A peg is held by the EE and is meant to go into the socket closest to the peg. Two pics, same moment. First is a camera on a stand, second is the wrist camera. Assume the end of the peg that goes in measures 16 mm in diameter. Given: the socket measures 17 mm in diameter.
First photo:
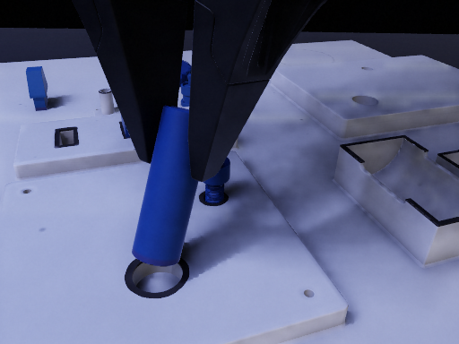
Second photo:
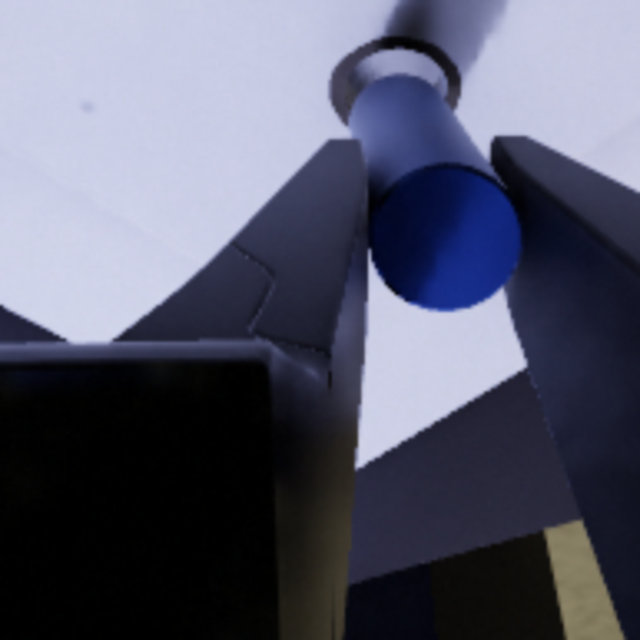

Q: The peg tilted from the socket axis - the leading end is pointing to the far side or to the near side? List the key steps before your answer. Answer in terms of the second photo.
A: If it were straight, the peg would be seen about 39° from end-on
It's seen about 15° from end-on
Its tail end leans 39 - 15 = 24° to the near side, so its leading end points to the far side
Answer: Far side

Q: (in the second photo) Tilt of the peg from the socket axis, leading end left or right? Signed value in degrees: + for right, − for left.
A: -4
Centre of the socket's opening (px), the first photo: x=157, y=273
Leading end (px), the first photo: x=155, y=256
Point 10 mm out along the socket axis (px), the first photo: x=155, y=251
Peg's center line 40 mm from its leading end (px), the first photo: x=182, y=139
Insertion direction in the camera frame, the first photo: [-0.03, 0.85, 0.52]
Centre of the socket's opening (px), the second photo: x=396, y=91
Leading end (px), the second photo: x=399, y=122
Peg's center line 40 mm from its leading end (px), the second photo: x=431, y=207
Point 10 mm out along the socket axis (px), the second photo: x=400, y=129
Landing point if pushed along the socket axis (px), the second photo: x=396, y=92
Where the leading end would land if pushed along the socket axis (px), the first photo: x=157, y=273
